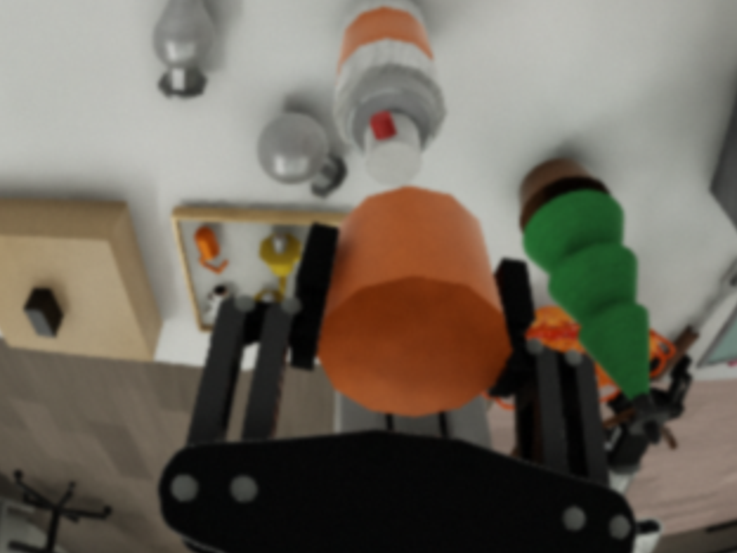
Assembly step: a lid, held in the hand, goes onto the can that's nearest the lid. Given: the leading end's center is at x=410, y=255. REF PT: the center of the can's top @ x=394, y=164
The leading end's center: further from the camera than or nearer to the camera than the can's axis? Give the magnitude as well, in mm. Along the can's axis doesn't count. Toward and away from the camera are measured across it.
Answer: Further, 4.2 mm
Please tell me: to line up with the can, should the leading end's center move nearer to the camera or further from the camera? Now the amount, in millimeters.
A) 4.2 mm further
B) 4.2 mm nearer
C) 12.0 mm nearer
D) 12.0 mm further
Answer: B
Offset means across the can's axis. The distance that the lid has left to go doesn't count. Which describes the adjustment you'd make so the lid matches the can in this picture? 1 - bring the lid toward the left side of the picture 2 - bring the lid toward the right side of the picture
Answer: 1
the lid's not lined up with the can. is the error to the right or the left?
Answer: to the right
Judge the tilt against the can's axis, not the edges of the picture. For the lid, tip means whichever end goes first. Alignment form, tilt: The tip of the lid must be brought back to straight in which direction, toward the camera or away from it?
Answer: The tip must be brought back 10.6° toward the camera.
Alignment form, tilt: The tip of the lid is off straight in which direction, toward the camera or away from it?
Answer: The tip is off straight by 10.6° away from the camera.
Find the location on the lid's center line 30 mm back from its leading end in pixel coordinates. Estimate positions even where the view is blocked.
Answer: x=413, y=325
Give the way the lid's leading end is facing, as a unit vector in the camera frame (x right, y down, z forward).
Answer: [-0.05, -0.52, 0.85]
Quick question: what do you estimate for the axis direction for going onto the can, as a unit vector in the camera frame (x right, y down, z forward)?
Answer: [-0.10, -0.67, 0.74]
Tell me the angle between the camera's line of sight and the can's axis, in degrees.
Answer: 34.6 degrees
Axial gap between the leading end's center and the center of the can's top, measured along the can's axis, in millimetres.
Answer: 38.5 mm
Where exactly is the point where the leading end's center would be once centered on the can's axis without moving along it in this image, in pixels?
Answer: x=400, y=244
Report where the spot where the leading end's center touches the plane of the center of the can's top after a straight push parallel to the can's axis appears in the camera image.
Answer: x=401, y=174
